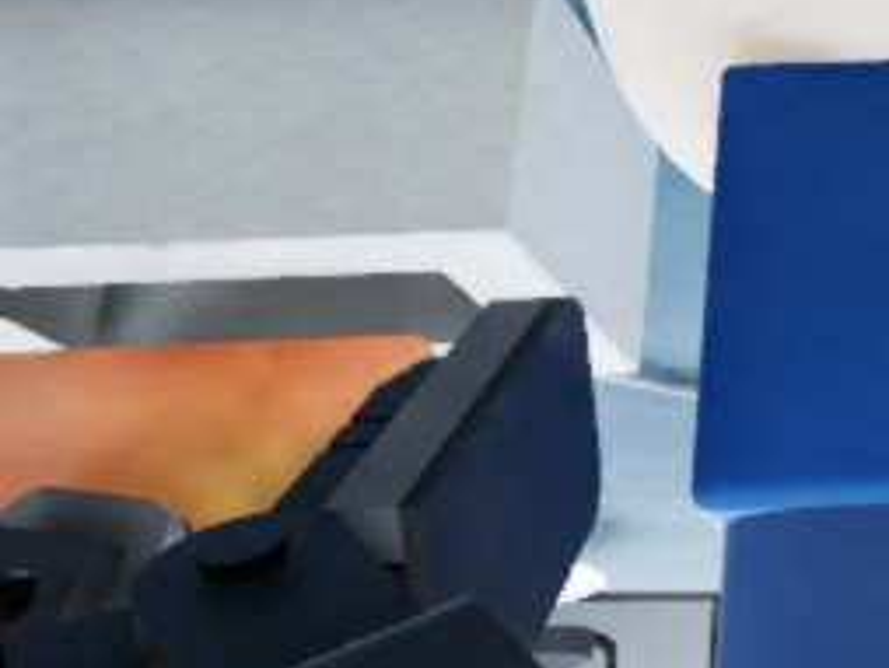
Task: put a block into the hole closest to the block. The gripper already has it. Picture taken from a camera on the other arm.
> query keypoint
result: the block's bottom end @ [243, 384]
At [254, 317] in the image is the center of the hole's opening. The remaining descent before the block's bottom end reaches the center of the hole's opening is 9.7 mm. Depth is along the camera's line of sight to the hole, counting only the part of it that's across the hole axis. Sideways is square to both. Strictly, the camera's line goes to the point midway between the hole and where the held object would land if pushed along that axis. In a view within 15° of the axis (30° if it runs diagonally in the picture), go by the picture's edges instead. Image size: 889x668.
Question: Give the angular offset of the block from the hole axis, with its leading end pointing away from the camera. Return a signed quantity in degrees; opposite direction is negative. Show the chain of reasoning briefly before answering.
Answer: If it were straight, the block would be seen about 76° from end-on
It's seen about 71° from end-on
Its rear end leans 76 - 71 = 5° towards the camera, so its leading end points away from the camera
Final answer: 5

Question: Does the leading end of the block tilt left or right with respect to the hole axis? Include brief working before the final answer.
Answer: Leading end at [243, 384]
10 mm back along its center line: [225, 452]
If it were straight, that would be at [229, 454]
The difference has a component of 4.4 px left
At about 7.95 px/mm, that's 4.4 / 7.95 = 0.6 mm
Its rear end leans asin(0.6 / 10) = 3° that way, so its leading end points right
Final answer: Right

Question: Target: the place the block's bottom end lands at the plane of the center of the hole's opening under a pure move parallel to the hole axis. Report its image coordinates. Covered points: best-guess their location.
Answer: [256, 318]
